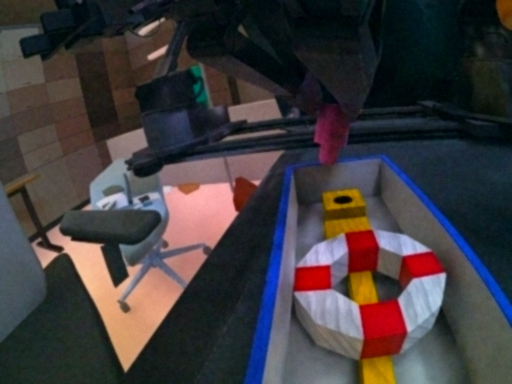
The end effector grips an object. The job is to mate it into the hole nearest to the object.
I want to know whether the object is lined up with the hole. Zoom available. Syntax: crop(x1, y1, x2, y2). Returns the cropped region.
crop(230, 90, 370, 230)
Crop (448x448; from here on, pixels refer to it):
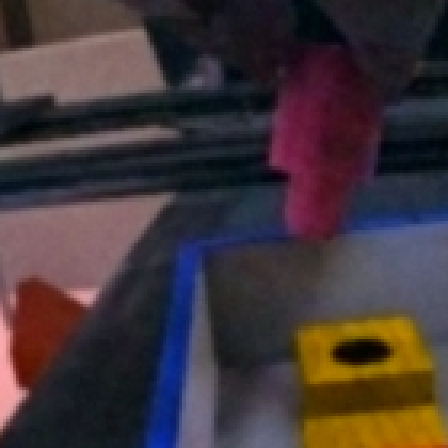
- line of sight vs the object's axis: 81 degrees
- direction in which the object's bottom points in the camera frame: [-0.10, 0.94, 0.31]
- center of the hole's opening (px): (361, 347)
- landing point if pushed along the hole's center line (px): (319, 334)
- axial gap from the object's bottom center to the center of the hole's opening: 19.2 mm
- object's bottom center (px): (310, 235)
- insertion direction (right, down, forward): [0.19, 0.91, 0.37]

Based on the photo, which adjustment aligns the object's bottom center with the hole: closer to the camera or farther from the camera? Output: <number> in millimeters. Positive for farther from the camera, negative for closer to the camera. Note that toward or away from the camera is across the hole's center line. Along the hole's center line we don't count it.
-6.8

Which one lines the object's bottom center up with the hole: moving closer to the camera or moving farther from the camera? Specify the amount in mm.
6.8 mm closer

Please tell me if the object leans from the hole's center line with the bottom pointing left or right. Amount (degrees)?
15 degrees left

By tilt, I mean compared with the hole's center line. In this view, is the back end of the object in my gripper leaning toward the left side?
No

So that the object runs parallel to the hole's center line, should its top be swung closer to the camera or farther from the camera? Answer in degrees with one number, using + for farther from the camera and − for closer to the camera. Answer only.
-9

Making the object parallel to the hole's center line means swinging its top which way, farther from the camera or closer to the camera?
closer
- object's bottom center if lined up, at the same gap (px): (354, 244)
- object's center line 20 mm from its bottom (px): (328, 123)
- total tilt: 17 degrees
